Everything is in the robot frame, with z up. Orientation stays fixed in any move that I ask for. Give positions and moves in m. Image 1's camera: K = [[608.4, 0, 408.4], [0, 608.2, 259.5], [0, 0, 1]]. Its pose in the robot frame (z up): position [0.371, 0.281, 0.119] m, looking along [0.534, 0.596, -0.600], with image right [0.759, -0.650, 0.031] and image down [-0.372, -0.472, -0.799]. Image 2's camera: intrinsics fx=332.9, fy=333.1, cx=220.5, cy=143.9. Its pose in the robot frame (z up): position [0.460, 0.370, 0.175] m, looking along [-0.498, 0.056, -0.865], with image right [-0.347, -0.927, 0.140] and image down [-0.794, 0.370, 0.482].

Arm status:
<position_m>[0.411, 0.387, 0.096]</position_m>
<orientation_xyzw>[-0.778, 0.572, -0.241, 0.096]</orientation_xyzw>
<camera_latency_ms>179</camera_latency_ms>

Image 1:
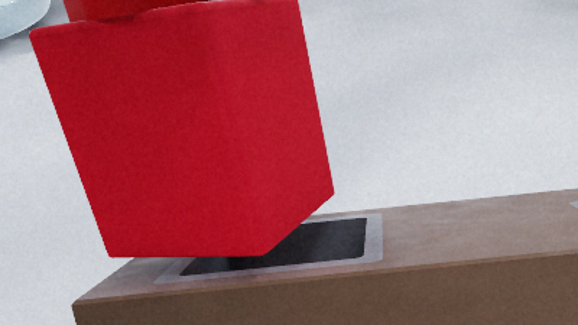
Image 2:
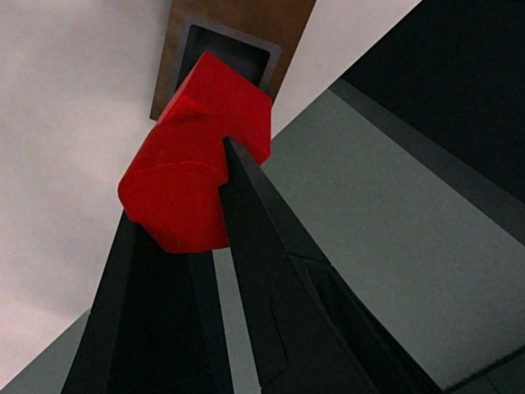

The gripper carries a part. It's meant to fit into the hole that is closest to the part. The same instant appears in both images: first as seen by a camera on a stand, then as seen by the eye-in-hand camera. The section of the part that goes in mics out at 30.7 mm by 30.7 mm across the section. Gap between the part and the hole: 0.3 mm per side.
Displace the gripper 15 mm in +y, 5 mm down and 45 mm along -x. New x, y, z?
[0.366, 0.402, 0.091]
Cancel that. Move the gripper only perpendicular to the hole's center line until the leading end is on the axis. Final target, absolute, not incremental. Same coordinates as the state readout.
[0.420, 0.384, 0.096]
